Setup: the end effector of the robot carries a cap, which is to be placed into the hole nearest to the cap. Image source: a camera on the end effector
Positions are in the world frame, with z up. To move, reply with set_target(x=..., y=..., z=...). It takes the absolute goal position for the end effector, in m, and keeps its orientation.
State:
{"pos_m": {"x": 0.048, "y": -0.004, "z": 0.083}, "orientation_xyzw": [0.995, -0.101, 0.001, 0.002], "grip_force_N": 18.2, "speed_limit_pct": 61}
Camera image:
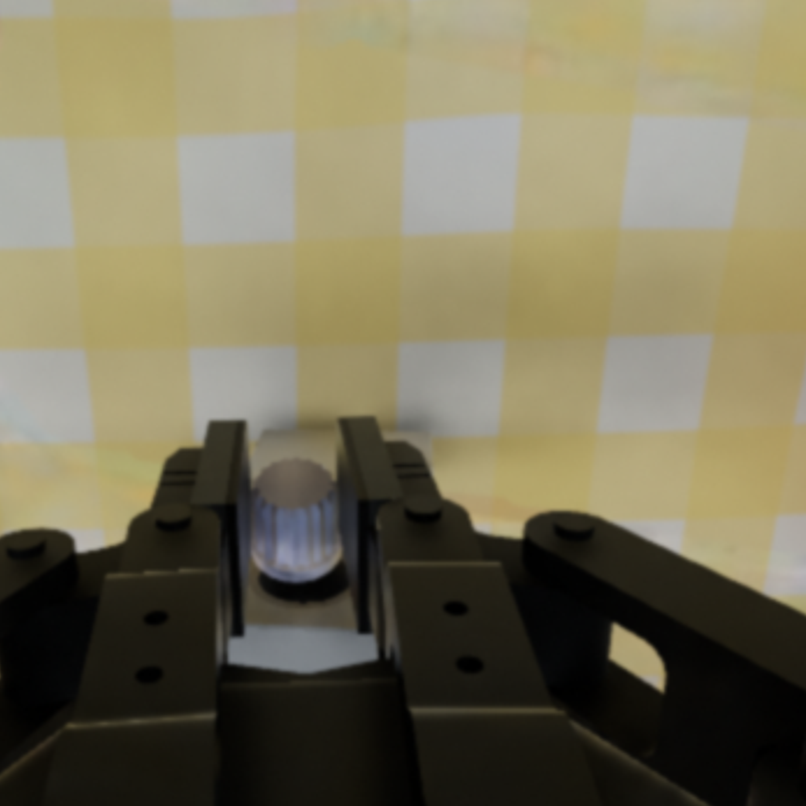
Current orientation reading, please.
[0.995, -0.101, 0.001, 0.002]
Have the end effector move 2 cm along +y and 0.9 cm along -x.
set_target(x=0.039, y=0.016, z=0.083)
